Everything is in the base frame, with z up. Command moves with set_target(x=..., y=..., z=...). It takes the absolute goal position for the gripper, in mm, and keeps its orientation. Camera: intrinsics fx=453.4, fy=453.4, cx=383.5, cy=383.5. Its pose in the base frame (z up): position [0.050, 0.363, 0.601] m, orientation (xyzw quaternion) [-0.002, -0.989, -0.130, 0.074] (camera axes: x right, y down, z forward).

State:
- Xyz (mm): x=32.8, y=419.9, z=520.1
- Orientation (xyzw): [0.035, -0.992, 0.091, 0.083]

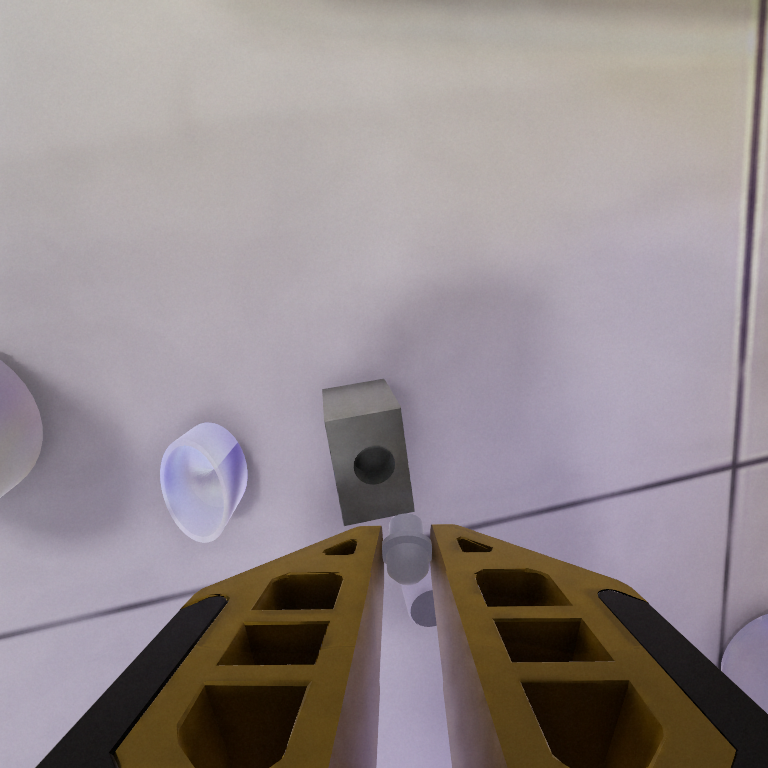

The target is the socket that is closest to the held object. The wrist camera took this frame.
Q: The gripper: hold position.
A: set_target(x=32.8, y=419.9, z=520.1)
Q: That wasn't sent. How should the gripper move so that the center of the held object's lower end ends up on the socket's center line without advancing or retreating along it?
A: set_target(x=35.8, y=420.0, z=520.1)
